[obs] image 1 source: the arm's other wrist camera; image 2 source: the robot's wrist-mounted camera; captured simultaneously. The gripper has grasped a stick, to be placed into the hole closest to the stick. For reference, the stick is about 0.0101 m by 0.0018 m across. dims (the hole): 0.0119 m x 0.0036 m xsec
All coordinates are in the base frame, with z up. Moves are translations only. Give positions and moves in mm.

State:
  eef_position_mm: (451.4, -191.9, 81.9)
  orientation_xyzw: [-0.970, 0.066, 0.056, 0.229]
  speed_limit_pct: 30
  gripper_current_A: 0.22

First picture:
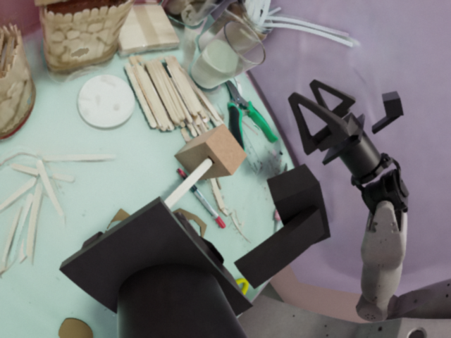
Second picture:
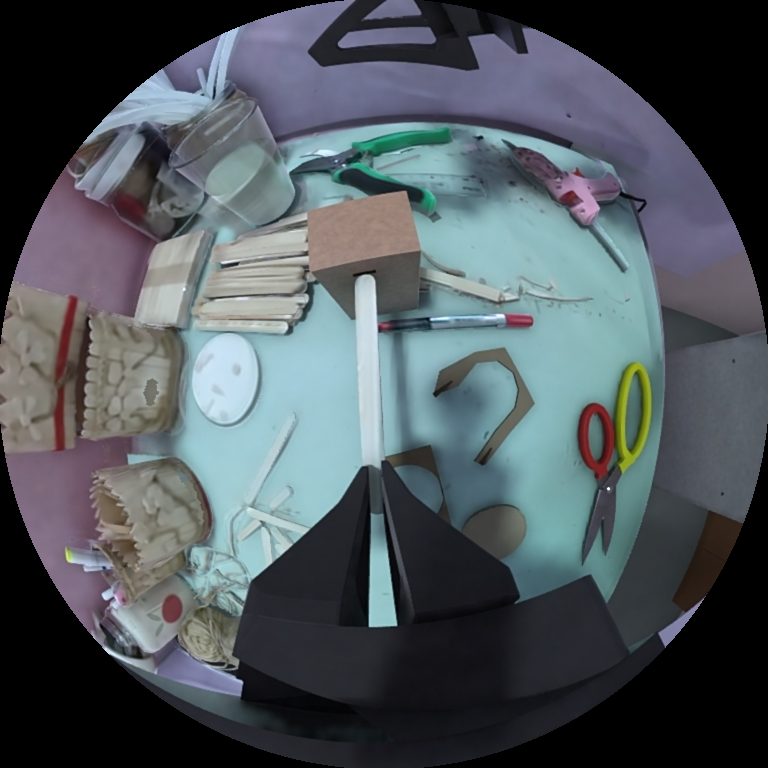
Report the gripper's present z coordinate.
81.9 mm

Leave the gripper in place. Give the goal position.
(451.4, -191.9, 81.9)
